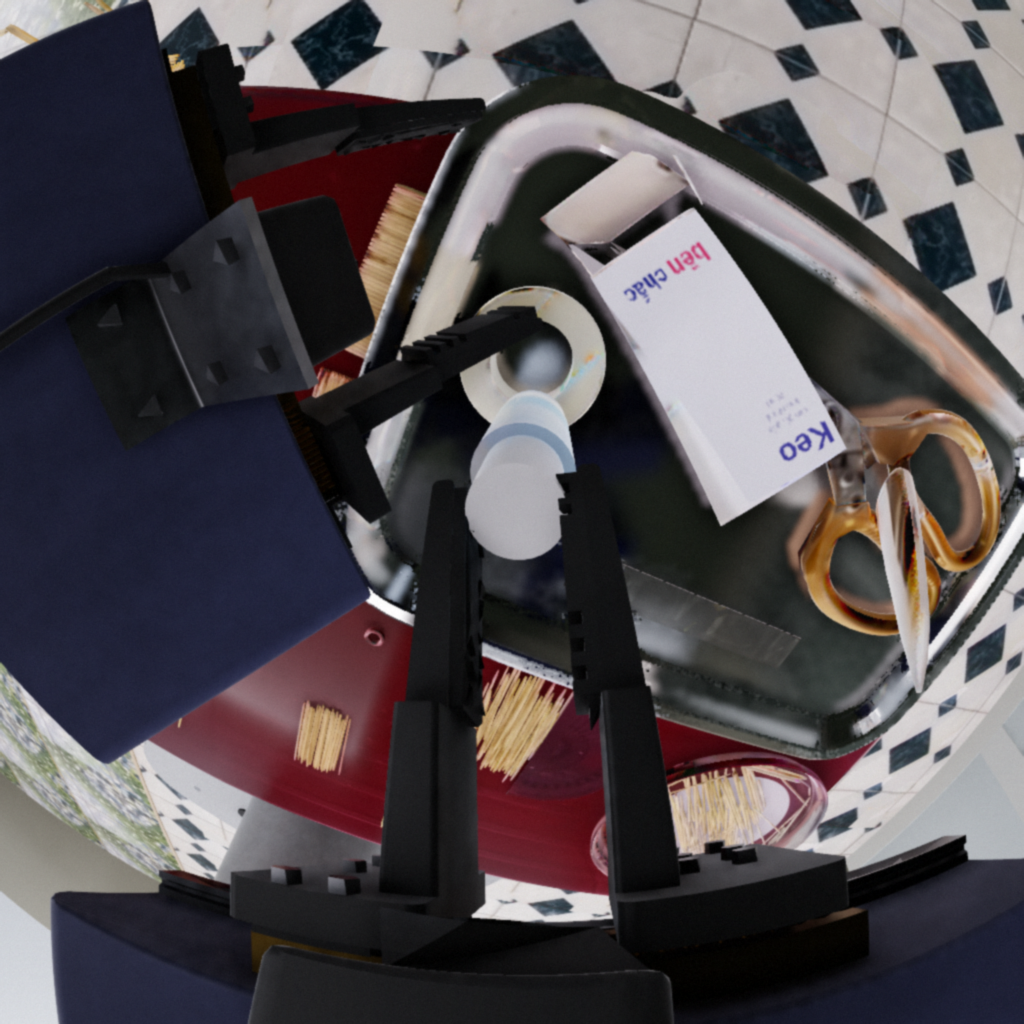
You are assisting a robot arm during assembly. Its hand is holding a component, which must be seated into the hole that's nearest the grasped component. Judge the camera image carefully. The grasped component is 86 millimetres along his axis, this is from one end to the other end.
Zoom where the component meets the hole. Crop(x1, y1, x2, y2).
crop(400, 280, 680, 560)
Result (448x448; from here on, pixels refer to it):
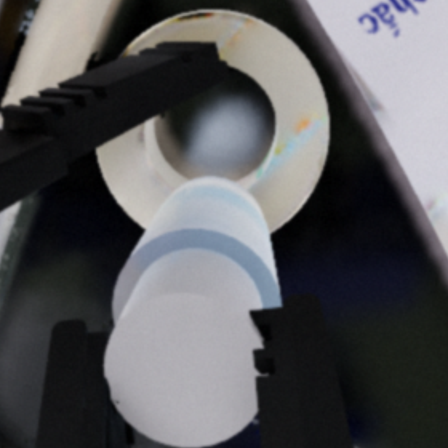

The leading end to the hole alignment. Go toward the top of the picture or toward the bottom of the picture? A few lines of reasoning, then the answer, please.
Leading end at [212, 228], hole at [210, 132]
Gap along the axis ≈ 4.2 mm
Pushed straight in, it lands at [213, 223]
Its miss has a component of 91.6 px toward the bottom of the picture
Scale that way ≈ 4.85 px/mm
Offset = 91.6 / 4.85 = 18.9 mm
=> Up

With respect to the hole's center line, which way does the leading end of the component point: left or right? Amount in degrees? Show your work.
Leading end at [212, 228]
50 mm back along its center line: [201, 287]
If it were straight, that would be at [194, 312]
The difference has a component of 6.0 px right
At about 7.04 px/mm, that's 6.0 / 7.04 = 0.9 mm
Its back end leans asin(0.9 / 50) = 1° that way, so its leading end points left
=> 1 deg left

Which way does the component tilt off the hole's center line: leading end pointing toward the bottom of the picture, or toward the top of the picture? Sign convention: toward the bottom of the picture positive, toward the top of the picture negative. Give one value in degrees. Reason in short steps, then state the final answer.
Leading end at [212, 228]
50 mm back along its center line: [201, 287]
If it were straight, that would be at [194, 312]
The difference has a component of 23.9 px toward the top of the picture
At about 6.67 px/mm, that's 23.9 / 6.67 = 3.6 mm
Its back end leans asin(3.6 / 50) = 4° that way, so its leading end points toward the bottom of the picture
=> 4

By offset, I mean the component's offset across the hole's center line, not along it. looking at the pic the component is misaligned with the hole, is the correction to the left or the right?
to the left

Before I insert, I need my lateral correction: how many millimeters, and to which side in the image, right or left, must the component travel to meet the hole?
0.8 mm, left

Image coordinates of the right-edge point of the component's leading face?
[265, 230]

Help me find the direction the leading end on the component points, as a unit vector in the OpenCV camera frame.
[0.07, -0.33, 0.94]

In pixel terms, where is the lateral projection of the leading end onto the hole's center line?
[209, 134]
